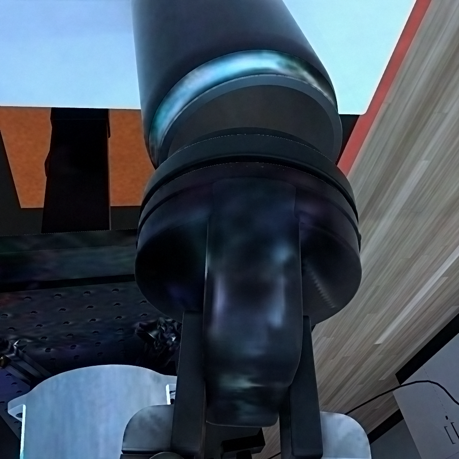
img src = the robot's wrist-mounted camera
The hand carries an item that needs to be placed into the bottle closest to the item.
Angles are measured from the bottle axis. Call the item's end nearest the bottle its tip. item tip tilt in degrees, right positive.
13
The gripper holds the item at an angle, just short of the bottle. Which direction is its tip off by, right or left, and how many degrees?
Right, 13 degrees
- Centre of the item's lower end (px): [247, 201]
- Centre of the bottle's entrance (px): [251, 160]
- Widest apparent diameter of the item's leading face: 184 px
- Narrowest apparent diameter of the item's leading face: 127 px
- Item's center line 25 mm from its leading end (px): [246, 254]
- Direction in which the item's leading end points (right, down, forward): [0.04, -0.77, 0.63]
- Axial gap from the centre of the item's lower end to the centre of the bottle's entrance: 22.2 mm
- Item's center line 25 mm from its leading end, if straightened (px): [263, 253]
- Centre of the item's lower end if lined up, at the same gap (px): [264, 198]
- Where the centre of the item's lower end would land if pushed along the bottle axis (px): [236, 163]
